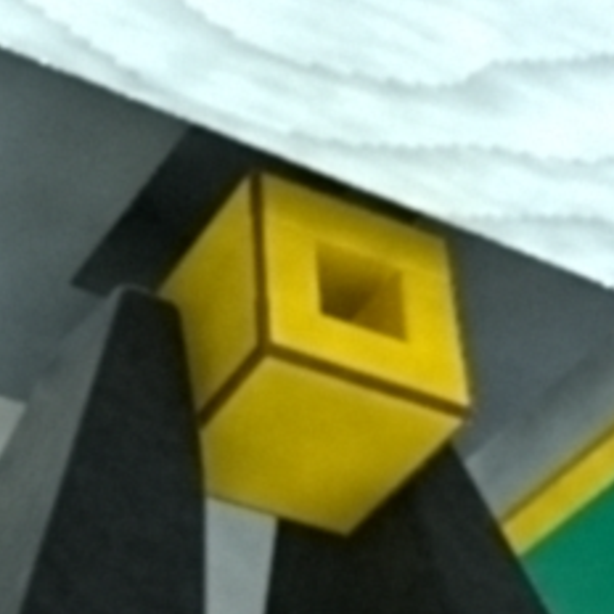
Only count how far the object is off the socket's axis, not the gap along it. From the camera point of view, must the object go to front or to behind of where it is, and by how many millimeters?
To behind, 2 mm
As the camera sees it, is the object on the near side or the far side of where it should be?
the near side
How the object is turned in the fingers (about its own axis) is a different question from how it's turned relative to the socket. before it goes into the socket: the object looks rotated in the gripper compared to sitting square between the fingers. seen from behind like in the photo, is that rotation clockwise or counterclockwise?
counterclockwise
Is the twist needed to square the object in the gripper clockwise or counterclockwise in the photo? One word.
clockwise
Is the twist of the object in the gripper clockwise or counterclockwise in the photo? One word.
counterclockwise
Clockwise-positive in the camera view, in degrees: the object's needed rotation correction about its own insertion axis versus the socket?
2°
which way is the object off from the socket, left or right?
right
